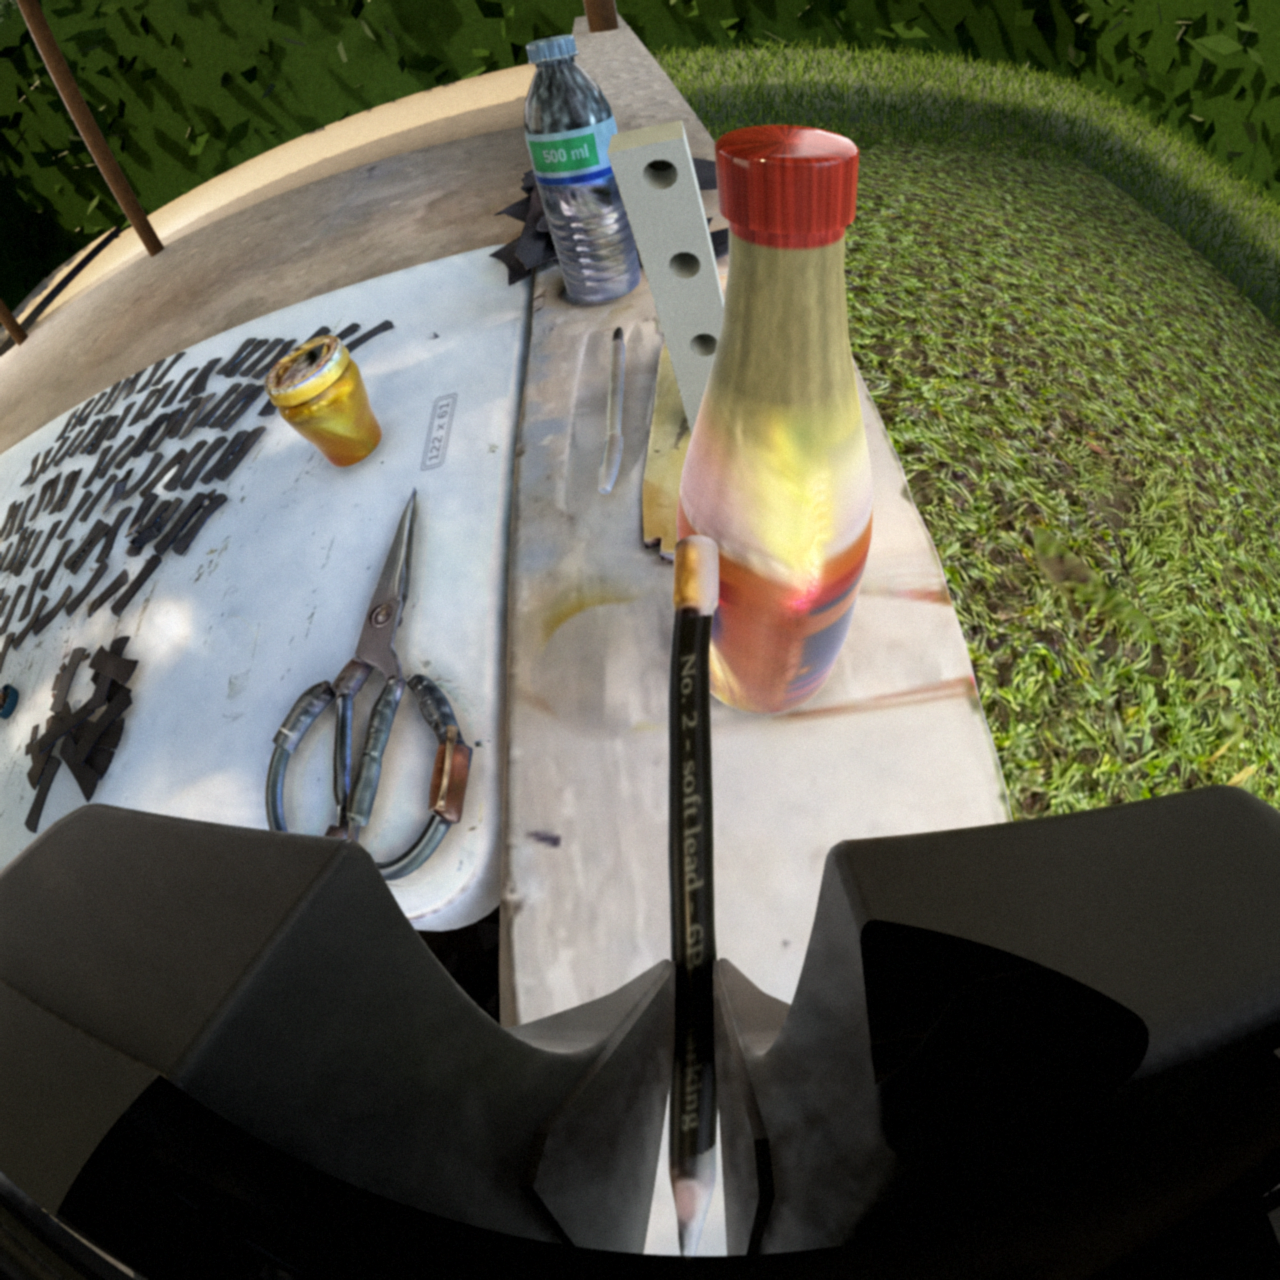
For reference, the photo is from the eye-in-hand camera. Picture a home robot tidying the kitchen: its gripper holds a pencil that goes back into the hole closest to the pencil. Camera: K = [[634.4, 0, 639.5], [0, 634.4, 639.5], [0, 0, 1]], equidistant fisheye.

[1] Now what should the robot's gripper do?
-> It's lined up and straight, so slide it straight in.

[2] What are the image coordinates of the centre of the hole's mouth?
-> (684,265)

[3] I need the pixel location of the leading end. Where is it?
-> (695,546)

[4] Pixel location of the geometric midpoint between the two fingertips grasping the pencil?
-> (693,974)

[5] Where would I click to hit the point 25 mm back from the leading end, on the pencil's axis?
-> (697,626)

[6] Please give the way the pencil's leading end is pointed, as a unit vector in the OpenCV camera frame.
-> [0.03, -0.87, 0.50]

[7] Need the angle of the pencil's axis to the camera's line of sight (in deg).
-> 52°

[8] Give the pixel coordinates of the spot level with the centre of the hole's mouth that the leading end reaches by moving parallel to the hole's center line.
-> (684,266)

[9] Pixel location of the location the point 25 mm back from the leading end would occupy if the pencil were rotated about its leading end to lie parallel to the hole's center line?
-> (697,627)
